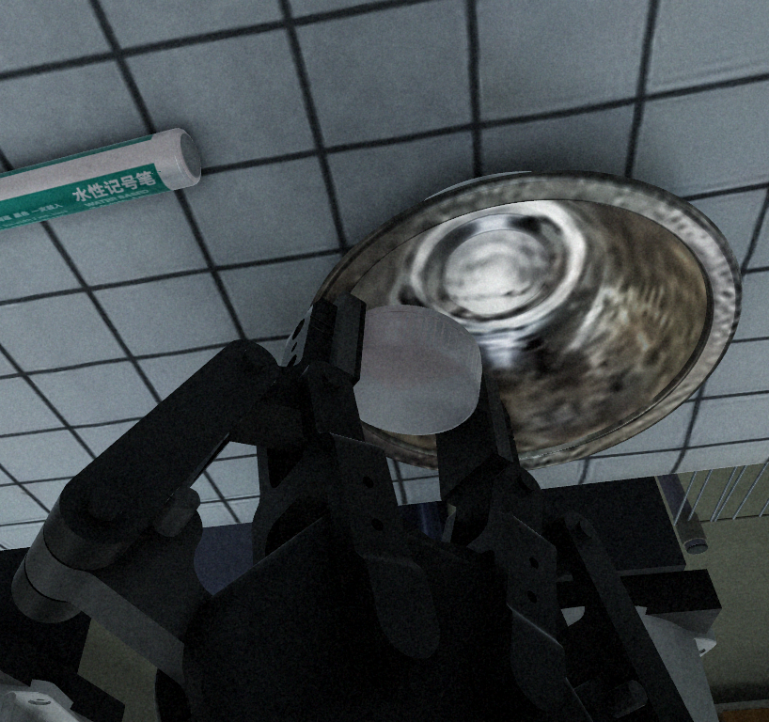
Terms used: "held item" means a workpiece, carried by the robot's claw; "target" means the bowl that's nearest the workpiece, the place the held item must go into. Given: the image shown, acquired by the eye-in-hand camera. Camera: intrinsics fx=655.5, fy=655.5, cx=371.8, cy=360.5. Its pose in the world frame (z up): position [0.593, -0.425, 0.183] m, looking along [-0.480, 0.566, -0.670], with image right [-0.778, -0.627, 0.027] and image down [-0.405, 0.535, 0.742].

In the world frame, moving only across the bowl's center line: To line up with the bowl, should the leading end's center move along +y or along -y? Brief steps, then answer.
Move right ≈ 29.4 mm, along [-0.63, -0.78, 0.00]
Move to the far side ≈ 21.7 mm, along [-0.78, 0.63, 0.00]
y: 29.4 × -0.78 + 21.7 × 0.63 = -9.3 mm
=> -y
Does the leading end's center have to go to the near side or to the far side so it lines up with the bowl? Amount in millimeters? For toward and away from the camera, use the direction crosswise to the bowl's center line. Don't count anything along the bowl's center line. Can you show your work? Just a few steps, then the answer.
Leading end at (410, 354), bowl at (510, 361)
Gap along the axis ≈ 10.0 mm
Pushed straight in, it lands at (408, 330)
Its miss has a component of 47.6 px to the near side
Scale that way ≈ 2.19 px/mm
Offset = 47.6 / 2.19 = 21.7 mm
=> 21.7 mm to the far side
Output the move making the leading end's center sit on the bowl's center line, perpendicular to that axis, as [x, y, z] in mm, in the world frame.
[-35.4, -9.1, 0.0]
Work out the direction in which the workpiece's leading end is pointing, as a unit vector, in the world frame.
[-0.14, -0.16, -0.98]
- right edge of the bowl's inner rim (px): (710, 330)
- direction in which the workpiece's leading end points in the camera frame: [0.18, -0.75, 0.64]
